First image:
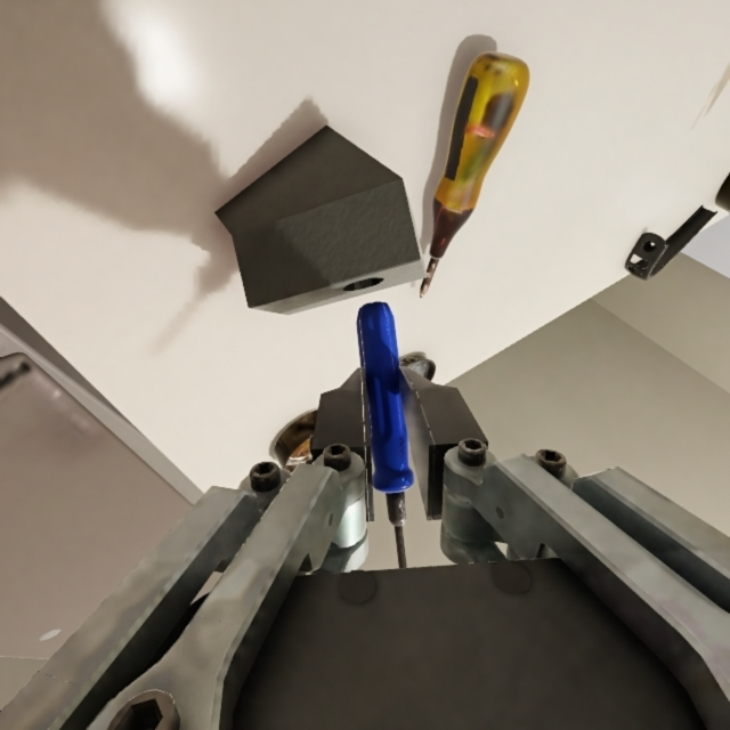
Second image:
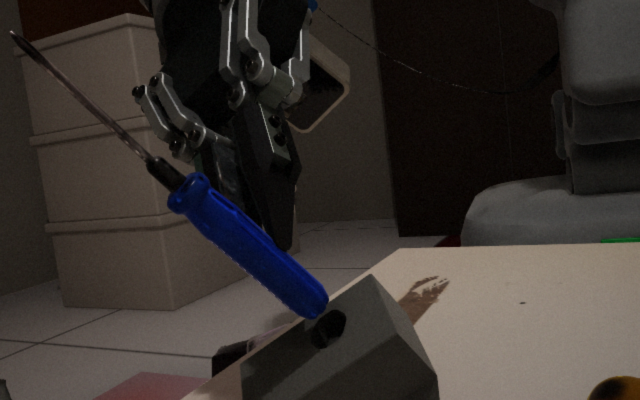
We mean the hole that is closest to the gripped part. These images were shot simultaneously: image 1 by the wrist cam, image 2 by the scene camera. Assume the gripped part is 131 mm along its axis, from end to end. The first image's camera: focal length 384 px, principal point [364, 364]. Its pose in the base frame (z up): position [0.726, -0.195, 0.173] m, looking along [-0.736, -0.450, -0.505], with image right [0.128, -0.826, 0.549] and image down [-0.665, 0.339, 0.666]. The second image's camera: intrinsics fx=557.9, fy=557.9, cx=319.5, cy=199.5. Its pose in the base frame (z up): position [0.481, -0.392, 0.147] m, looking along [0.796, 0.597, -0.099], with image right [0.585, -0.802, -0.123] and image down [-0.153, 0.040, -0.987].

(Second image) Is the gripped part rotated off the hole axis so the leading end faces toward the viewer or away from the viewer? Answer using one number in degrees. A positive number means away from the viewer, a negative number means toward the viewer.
-8.7
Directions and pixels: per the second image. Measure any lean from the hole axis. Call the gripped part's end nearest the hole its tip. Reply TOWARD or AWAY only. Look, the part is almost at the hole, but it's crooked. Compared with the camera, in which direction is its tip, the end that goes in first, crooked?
TOWARD
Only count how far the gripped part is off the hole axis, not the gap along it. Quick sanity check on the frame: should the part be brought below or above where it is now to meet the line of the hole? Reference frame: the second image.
Below
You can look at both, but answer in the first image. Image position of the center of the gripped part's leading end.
[373, 304]
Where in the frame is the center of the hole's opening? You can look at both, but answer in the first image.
[363, 284]
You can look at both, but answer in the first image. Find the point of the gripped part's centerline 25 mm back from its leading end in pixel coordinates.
[380, 370]
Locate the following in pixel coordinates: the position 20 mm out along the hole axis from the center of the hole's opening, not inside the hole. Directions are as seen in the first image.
[374, 336]
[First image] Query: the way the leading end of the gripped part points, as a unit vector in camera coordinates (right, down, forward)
[-0.11, -0.99, 0.10]
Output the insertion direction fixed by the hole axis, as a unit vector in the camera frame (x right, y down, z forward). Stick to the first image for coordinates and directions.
[-0.22, -0.98, 0.00]
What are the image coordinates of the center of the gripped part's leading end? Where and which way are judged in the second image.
[319, 308]
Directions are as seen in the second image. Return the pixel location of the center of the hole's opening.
[328, 328]
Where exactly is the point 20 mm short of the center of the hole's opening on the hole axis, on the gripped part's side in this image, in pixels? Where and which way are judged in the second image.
[295, 297]
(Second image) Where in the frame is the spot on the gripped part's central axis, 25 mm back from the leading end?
[271, 266]
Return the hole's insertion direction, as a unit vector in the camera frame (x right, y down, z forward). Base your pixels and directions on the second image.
[0.58, 0.66, 0.48]
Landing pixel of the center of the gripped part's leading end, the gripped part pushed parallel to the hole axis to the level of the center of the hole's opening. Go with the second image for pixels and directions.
[332, 321]
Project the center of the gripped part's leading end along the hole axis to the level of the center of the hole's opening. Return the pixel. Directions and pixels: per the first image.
[368, 281]
